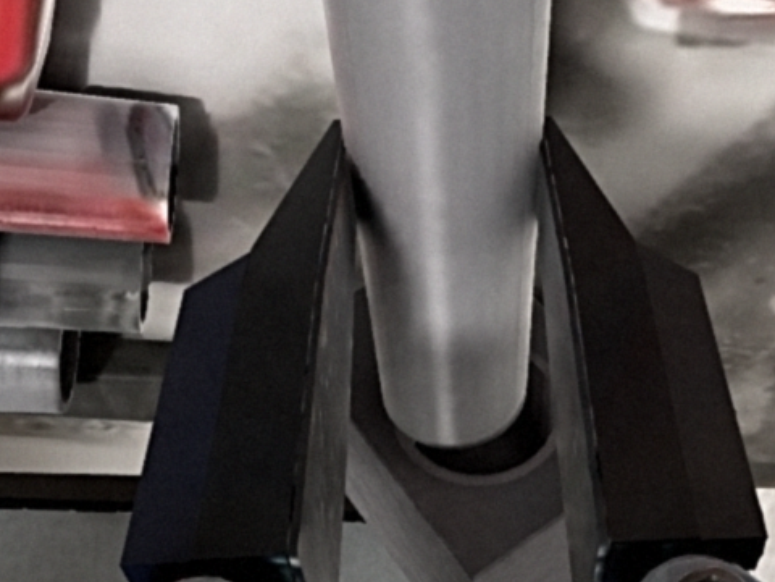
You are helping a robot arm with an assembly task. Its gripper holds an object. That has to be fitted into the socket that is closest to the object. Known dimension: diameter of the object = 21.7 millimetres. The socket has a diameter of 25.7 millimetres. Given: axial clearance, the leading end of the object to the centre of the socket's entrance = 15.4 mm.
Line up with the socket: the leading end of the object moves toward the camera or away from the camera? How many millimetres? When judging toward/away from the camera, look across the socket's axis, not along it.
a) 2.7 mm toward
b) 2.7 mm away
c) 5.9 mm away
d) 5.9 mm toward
c
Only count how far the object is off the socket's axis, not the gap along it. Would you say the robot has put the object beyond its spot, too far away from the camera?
No
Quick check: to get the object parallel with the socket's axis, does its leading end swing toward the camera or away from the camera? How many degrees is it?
Toward, 1°
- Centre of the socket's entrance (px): x=479, y=406
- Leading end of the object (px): x=454, y=385
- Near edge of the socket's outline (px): x=481, y=475
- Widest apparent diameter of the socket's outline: 153 px
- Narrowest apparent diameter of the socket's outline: 130 px
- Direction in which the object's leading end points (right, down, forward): [-0.03, 0.61, 0.79]
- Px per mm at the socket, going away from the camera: 5.1
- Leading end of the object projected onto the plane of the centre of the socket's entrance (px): x=456, y=438
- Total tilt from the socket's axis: 1°
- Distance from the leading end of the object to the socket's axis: 7.1 mm
